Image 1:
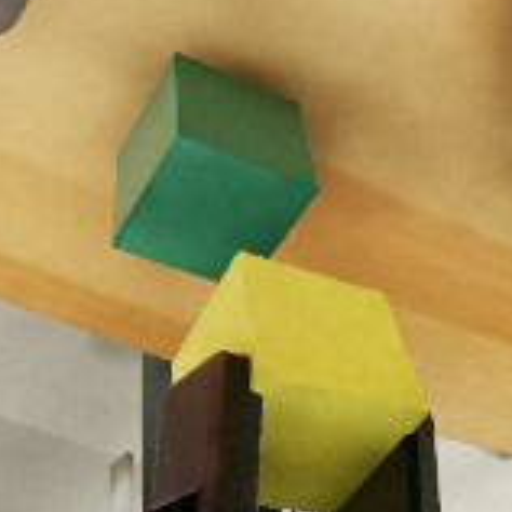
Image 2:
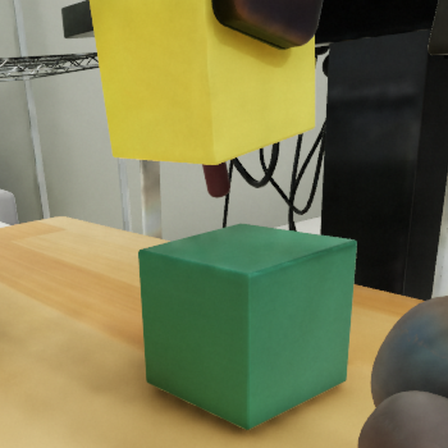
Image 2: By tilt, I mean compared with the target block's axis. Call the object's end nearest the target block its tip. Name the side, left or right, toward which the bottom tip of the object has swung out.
right
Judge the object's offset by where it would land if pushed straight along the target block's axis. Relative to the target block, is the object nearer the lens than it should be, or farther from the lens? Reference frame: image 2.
Farther
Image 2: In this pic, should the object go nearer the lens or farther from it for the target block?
Nearer
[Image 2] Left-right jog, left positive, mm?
-6 mm
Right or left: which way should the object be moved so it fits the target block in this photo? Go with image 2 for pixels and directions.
right
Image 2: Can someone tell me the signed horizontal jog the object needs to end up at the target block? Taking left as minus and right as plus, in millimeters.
+6 mm
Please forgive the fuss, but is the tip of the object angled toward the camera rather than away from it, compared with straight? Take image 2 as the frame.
No
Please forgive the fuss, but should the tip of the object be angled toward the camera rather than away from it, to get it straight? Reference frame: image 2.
Yes
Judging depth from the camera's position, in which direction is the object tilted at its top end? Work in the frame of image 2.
Toward the camera's position
